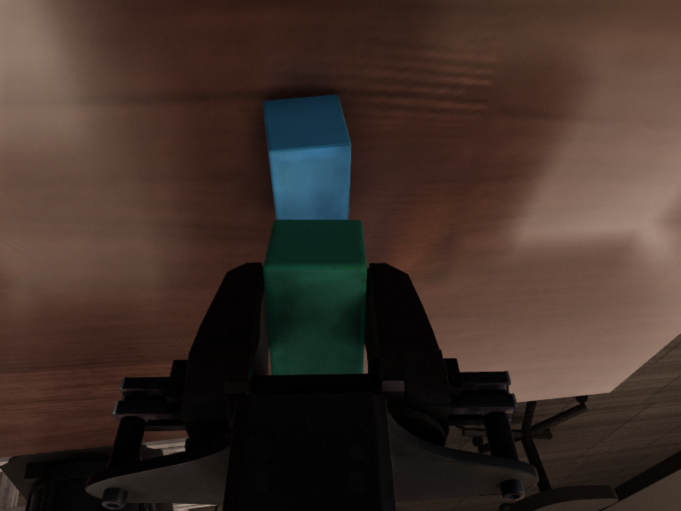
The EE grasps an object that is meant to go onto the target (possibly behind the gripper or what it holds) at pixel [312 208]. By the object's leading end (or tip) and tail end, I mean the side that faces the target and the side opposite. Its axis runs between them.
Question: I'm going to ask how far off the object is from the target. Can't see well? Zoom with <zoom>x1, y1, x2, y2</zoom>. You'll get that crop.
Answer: <zoom>100, 121, 490, 511</zoom>
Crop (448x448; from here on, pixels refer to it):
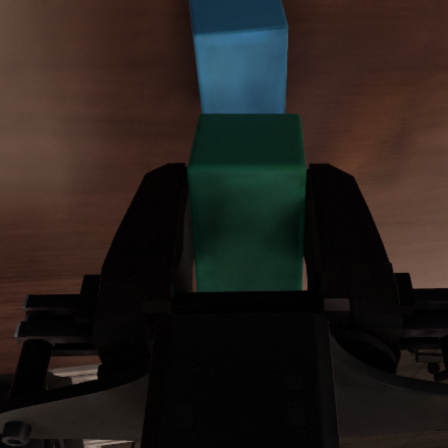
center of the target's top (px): (244, 101)
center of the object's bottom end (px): (251, 200)
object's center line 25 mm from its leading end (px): (249, 253)
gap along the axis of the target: 34.8 mm
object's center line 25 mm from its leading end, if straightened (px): (263, 273)
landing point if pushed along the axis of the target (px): (237, 116)
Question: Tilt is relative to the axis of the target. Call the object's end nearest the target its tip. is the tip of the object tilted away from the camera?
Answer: yes
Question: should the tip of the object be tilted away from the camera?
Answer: no
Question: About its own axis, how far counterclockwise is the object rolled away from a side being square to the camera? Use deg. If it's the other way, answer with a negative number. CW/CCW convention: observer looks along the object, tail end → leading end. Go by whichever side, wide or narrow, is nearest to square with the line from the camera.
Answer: 3
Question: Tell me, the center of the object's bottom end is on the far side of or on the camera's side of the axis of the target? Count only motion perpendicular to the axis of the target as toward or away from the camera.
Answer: far side
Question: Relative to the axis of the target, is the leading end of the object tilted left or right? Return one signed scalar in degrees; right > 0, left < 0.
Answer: 7
